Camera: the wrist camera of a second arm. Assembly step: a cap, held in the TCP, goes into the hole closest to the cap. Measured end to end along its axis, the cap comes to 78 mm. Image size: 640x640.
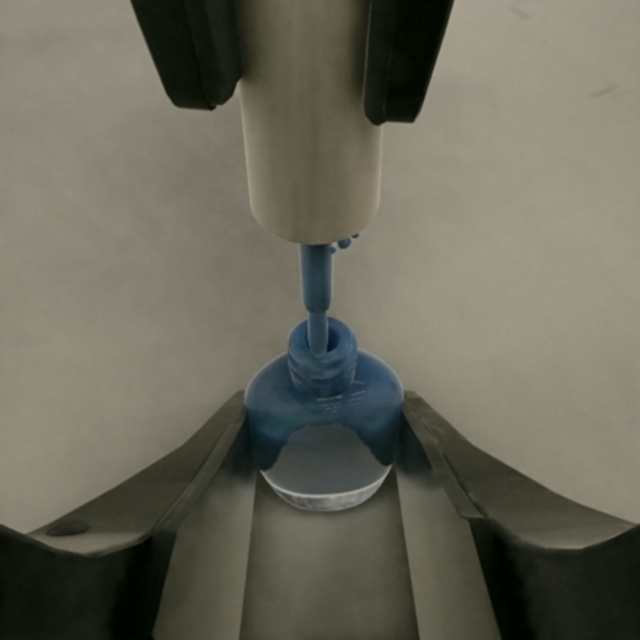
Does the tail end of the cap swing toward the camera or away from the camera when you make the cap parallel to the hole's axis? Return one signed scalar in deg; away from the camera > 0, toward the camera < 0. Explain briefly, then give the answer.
Lower end at [318, 354]
50 mm back along its center line: [311, 91]
If it were straight, that would be at [311, 90]
The difference has a component of 0.7 px toward the camera
At about 5.05 px/mm, that's 0.7 / 5.05 = 0.1 mm
Its tail end leans asin(0.1 / 50) = 0° that way
=> 0
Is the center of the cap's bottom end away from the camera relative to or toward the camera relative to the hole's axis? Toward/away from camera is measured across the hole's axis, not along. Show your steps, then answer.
Lower end at [318, 354], hole at [321, 338]
Gap along the axis ≈ 1.7 mm
Pushed straight in, it lands at [318, 360]
Its miss has a component of 21.8 px toward the camera
Scale that way ≈ 4.61 px/mm
Offset = 21.8 / 4.61 = 4.7 mm
=> Toward
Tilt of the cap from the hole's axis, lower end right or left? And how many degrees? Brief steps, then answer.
Lower end at [318, 354]
50 mm back along its center line: [311, 91]
If it were straight, that would be at [311, 90]
The difference has a component of 0.1 px right
At about 9.04 px/mm, that's 0.1 / 9.04 = 0.0 mm
Its tail end leans asin(0.0 / 50) = 0° that way
=> 0°
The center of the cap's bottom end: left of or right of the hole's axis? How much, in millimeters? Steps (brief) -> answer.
Lower end at [318, 354], hole at [321, 338]
Gap along the axis ≈ 1.7 mm
Pushed straight in, it lands at [318, 360]
Its miss has a component of 3.6 px left
Scale that way ≈ 5.71 px/mm
Offset = 3.6 / 5.71 = 0.6 mm
=> Left, 0.6 mm
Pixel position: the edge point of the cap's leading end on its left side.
[310, 354]
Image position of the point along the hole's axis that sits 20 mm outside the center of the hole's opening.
[320, 259]
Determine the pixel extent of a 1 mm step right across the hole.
5.6
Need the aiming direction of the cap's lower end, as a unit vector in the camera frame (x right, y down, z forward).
[0.01, 0.62, 0.78]
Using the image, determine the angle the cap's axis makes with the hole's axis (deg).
0°
